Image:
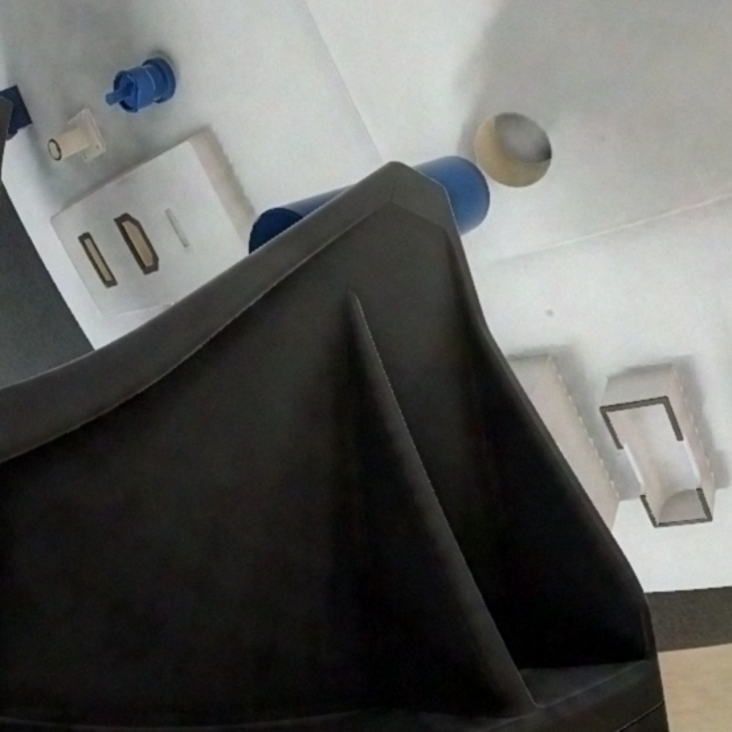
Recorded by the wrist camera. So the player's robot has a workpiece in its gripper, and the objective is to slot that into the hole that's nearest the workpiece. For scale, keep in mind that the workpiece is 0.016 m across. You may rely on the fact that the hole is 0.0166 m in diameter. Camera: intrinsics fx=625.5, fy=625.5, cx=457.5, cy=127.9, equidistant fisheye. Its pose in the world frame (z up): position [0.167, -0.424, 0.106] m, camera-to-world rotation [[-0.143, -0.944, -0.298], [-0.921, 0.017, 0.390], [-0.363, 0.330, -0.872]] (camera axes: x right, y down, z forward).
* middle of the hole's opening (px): (512, 150)
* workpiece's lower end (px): (455, 194)
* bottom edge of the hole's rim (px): (511, 186)
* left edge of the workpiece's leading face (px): (421, 187)
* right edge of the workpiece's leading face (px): (491, 202)
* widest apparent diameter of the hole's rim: 80 px
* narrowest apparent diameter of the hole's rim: 71 px
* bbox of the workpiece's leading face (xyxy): [421, 155, 491, 232]
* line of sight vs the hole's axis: 27°
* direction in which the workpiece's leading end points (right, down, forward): [0.47, -0.11, 0.88]
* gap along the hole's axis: 1.2 cm
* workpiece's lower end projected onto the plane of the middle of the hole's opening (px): (475, 170)
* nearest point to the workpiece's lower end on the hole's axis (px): (494, 173)

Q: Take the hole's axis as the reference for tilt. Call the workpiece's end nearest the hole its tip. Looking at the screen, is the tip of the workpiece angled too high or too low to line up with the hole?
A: Too low

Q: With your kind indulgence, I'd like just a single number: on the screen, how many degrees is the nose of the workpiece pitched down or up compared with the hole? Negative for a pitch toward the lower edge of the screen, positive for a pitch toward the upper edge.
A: -12°

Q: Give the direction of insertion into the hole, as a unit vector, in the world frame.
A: [0.00, 0.00, -1.00]

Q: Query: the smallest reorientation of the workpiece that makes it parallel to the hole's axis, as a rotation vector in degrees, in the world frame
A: [5, -13, 0]

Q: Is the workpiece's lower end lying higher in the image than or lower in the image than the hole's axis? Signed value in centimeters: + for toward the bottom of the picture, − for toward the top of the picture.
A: 0.6

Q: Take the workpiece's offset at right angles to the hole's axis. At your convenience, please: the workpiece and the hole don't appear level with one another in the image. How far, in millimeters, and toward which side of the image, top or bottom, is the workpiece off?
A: Toward the bottom, 6 mm

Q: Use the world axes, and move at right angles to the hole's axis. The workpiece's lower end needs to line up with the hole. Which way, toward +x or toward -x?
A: +x

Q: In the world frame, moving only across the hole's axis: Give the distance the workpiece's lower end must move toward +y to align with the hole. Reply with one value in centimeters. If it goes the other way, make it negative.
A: -0.9

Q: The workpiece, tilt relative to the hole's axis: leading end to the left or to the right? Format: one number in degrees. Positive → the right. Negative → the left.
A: 7

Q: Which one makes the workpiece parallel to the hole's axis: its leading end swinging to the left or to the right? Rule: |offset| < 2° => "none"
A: left

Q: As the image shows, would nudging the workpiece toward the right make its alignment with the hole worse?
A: No

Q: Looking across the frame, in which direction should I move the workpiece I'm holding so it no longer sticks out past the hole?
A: To the right.

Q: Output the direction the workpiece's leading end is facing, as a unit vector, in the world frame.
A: [-0.22, -0.09, -0.97]
